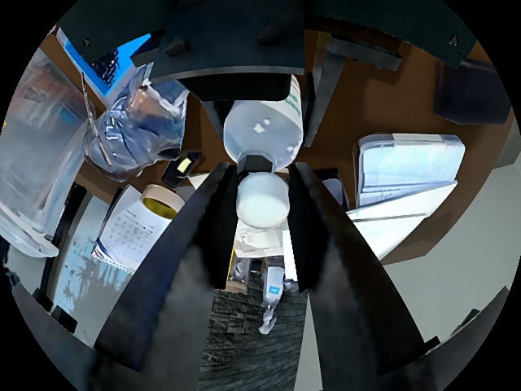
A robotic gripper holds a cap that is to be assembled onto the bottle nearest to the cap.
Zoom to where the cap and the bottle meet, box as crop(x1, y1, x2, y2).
crop(200, 150, 300, 250)
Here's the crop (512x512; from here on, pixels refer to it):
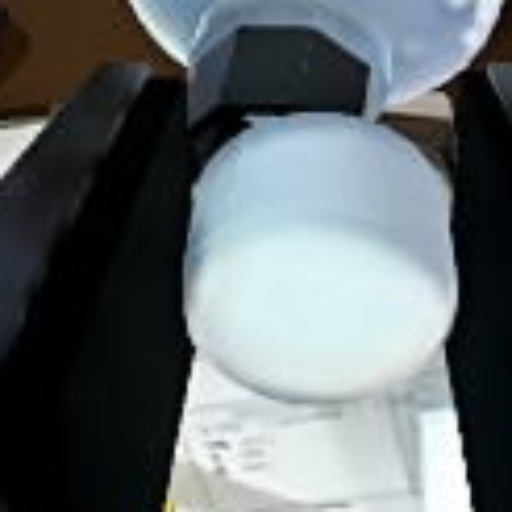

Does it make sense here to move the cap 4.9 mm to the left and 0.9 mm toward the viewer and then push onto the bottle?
Not yet. Swing the cap's tail end 4.0° to the left and 17.0° away from the viewer, pivoting on its leading end. Then make that move, and slide it straight on.

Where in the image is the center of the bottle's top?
(271, 166)

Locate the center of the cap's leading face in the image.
(319, 218)

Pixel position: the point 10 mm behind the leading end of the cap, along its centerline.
(318, 300)

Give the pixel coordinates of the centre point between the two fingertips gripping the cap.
(318, 203)

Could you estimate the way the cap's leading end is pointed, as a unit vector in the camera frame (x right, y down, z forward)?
[0.02, -0.65, 0.76]

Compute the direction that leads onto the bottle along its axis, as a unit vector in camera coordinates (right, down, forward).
[0.13, -0.83, 0.54]

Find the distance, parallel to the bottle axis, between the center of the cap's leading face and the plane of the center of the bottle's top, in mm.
4.0 mm

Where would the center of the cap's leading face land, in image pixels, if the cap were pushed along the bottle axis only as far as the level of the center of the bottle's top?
(325, 181)
